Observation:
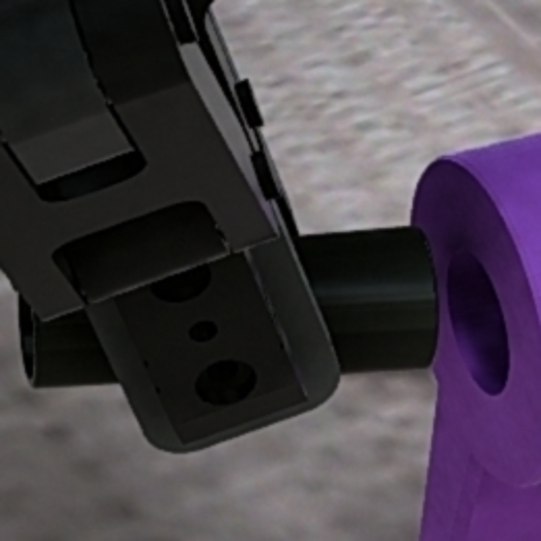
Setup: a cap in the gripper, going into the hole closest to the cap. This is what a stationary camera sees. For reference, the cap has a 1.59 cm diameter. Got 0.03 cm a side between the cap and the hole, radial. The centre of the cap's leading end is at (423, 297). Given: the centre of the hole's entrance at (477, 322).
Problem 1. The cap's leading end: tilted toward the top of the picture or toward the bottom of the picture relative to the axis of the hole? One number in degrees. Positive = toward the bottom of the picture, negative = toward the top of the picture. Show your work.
Leading end at (423, 297)
30 mm back along its center line: (152, 317)
If it were straight, that would be at (167, 361)
The difference has a component of 46.0 px toward the top of the picture
At about 9.3 px/mm, that's 46.0 / 9.3 = 4.9 mm
Its rear end leans asin(4.9 / 30) = 9° that way, so its leading end points toward the bottom of the picture
Answer: +9

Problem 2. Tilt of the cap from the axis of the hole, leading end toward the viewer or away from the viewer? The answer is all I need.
toward
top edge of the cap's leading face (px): (417, 225)
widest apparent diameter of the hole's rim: 150 px
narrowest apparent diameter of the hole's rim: 52 px
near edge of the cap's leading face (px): (439, 291)
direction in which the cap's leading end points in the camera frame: [0.97, -0.08, 0.23]
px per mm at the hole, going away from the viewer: 3.2

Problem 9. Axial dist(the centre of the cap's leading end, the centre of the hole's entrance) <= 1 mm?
no
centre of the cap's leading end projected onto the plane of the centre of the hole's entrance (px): (469, 285)
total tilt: 12°
